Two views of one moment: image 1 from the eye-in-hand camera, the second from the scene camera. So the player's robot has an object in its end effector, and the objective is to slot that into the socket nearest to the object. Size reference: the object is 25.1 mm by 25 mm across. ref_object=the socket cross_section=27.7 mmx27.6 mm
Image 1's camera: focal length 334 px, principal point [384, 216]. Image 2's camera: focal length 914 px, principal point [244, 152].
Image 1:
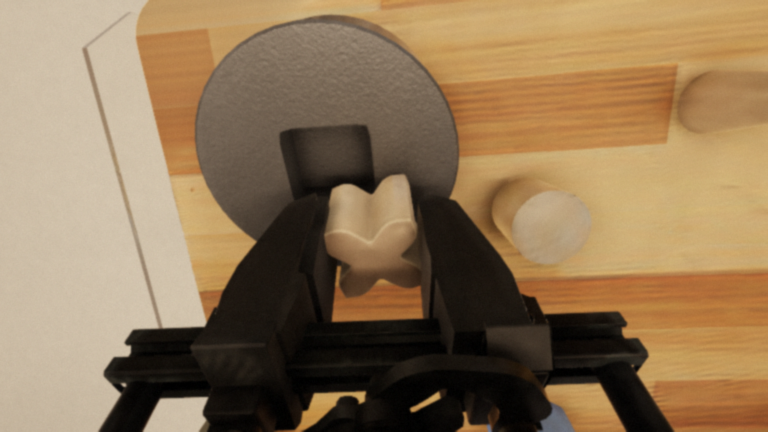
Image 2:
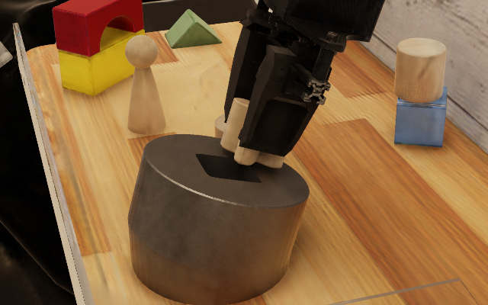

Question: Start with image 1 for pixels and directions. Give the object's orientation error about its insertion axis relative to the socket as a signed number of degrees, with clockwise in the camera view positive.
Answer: -8°
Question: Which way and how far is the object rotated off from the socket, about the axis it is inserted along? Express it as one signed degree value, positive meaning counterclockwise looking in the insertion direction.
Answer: +8°
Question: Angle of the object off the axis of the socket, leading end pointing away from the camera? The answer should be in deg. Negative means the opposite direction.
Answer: -2
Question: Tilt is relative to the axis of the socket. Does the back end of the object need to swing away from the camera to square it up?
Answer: No
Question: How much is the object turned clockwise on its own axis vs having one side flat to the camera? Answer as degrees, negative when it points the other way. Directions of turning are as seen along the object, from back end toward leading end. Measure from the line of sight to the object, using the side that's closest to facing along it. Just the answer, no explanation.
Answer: -13
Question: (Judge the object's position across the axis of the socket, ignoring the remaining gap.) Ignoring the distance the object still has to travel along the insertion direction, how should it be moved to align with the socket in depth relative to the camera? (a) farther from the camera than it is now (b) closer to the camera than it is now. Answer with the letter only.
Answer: b
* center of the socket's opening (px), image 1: [329, 169]
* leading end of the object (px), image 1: [376, 210]
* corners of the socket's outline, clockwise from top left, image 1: [276, 129], [369, 122], [376, 203], [295, 208]
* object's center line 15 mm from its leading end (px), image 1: [376, 238]
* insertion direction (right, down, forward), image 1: [-0.02, -0.54, 0.84]
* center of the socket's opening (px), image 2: [227, 167]
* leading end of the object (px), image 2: [249, 156]
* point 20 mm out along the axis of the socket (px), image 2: [238, 129]
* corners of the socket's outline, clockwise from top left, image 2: [193, 152], [245, 159], [262, 183], [208, 176]
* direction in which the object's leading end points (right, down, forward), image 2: [-0.28, 0.90, 0.32]
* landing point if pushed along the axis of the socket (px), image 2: [248, 160]
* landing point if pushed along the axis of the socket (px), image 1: [376, 207]
